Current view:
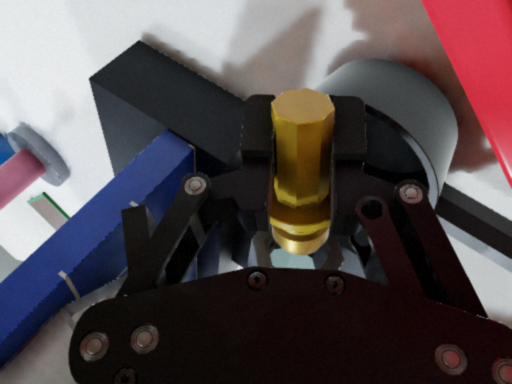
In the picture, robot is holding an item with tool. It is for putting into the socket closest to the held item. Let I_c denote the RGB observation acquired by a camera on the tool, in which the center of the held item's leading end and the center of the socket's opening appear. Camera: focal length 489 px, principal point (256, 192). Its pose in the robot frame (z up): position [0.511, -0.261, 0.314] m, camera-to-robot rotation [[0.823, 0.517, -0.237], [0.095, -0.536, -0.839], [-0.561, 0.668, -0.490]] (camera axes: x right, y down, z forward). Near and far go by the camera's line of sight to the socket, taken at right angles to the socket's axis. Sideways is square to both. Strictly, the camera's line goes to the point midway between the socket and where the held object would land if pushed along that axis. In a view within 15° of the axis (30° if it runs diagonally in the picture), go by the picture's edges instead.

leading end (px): (300, 238)
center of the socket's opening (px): (298, 248)
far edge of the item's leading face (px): (307, 220)
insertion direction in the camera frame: [-0.09, 0.54, 0.84]
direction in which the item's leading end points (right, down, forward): [0.05, 0.71, 0.70]
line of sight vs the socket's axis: 28°
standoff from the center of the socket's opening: 4 mm
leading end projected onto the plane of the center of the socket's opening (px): (298, 243)
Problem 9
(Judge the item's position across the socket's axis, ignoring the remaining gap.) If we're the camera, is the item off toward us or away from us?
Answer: away from us
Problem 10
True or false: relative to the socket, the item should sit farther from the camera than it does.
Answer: False
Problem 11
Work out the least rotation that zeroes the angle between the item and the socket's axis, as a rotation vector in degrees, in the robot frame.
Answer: [6, 0, -14]
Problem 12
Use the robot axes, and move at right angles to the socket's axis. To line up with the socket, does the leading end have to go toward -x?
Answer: no
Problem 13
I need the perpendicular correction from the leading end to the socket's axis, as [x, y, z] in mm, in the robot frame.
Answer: [1.1, 0.0, 1.7]
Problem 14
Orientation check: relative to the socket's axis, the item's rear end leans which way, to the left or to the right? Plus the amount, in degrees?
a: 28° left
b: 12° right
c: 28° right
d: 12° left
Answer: d
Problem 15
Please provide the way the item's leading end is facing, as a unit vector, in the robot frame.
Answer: [0.25, -0.96, 0.10]
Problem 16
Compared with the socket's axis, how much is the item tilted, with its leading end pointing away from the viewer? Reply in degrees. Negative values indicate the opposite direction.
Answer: -9
